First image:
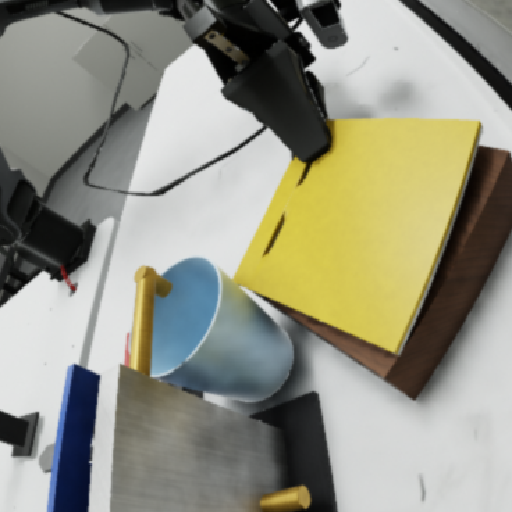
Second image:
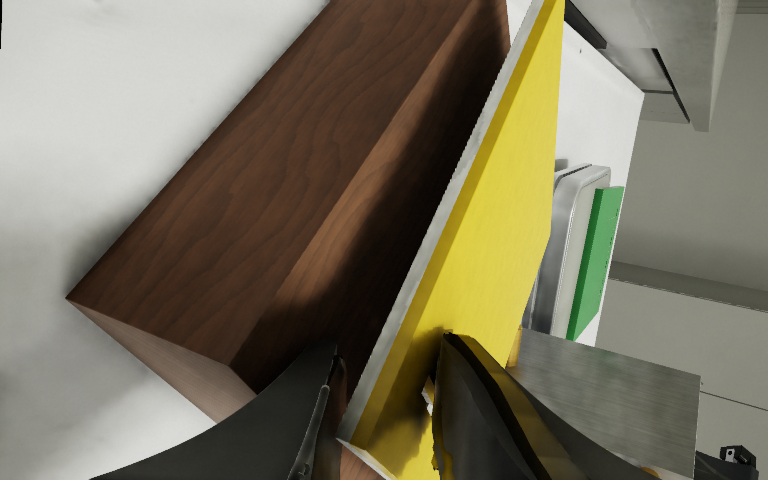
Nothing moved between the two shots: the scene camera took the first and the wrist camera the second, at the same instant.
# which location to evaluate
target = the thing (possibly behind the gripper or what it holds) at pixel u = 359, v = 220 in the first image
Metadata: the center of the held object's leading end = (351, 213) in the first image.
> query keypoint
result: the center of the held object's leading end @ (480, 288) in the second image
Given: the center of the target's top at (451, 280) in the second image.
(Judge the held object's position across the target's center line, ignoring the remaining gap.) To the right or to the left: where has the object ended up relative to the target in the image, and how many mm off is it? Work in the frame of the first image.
To the left, 1 mm
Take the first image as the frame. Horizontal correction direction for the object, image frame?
right
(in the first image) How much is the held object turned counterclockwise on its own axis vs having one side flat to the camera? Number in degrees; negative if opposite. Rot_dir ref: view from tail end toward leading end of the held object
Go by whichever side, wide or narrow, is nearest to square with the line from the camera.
+26
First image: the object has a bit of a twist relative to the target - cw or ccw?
ccw
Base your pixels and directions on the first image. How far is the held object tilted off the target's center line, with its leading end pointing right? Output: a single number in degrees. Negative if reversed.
+5
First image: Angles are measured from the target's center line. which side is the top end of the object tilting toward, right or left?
left
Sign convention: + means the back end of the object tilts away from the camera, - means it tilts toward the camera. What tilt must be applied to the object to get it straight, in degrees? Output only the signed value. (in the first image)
+3
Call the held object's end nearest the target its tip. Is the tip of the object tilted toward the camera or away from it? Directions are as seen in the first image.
away
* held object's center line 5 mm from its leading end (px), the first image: (346, 208)
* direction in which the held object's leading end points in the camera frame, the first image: [0.71, 0.38, 0.59]
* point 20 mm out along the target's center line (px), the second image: (516, 296)
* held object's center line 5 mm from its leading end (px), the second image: (496, 293)
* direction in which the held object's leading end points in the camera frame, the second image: [-0.89, -0.24, 0.38]
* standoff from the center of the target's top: 9 mm
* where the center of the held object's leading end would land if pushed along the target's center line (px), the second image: (452, 281)
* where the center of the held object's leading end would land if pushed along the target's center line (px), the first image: (358, 222)
